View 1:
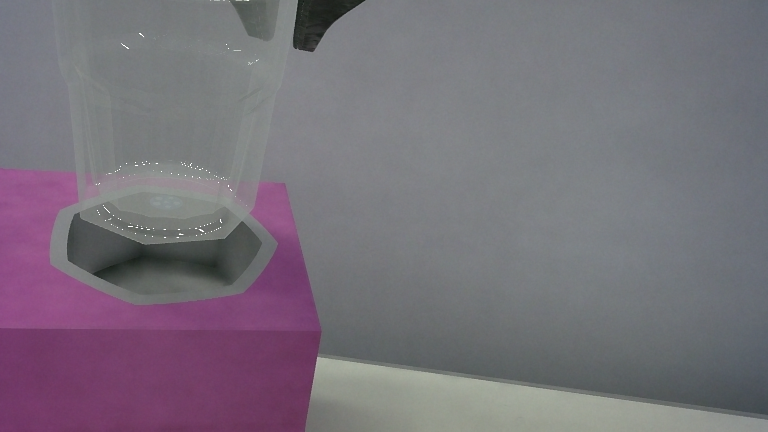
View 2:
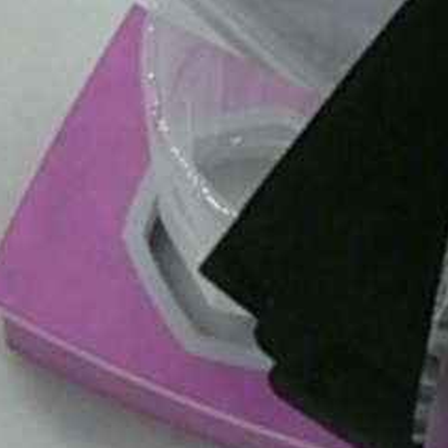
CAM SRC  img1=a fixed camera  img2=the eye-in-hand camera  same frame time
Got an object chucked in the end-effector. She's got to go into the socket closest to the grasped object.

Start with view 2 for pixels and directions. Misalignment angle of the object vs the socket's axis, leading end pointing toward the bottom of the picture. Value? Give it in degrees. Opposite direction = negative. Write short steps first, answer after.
Leading end at (275, 219)
10 mm back along its center line: (282, 208)
If it were straight, that would be at (281, 210)
The difference has a component of 2.3 px toward the top of the picture
At about 3.4 px/mm, that's 2.3 / 3.4 = 0.7 mm
Its rear end leans asin(0.7 / 10) = 4° that way, so its leading end points toward the bottom of the picture
=> 4
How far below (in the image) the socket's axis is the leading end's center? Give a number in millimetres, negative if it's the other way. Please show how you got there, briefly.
Leading end at (275, 219), socket at (267, 234)
Gap along the axis ≈ 14.7 mm
Pushed straight in, it lands at (267, 231)
Its miss has a component of 2.9 px toward the top of the picture
Scale that way ≈ 3.1 px/mm
Offset = 2.9 / 3.1 = 0.9 mm
=> -0.9
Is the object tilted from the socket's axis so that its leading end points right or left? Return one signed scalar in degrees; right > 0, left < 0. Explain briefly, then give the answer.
Leading end at (275, 219)
10 mm back along its center line: (282, 208)
If it were straight, that would be at (281, 210)
The difference has a component of 0.2 px right
At about 3.58 px/mm, that's 0.2 / 3.58 = 0.1 mm
Its rear end leans asin(0.1 / 10) = 1° that way, so its leading end points left
=> -1
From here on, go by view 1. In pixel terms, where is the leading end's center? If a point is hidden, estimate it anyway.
(166, 205)
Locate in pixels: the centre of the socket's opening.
(164, 239)
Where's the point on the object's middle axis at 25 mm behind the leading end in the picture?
(169, 145)
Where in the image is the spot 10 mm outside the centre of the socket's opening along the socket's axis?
(165, 217)
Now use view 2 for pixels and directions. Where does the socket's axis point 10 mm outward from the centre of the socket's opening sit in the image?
(272, 226)
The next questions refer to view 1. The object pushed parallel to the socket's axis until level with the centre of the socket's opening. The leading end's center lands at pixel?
(163, 238)
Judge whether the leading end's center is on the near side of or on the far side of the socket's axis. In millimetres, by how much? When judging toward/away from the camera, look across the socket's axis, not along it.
0.9 mm to the far side
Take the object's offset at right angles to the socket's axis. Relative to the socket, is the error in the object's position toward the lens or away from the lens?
Away from the lens
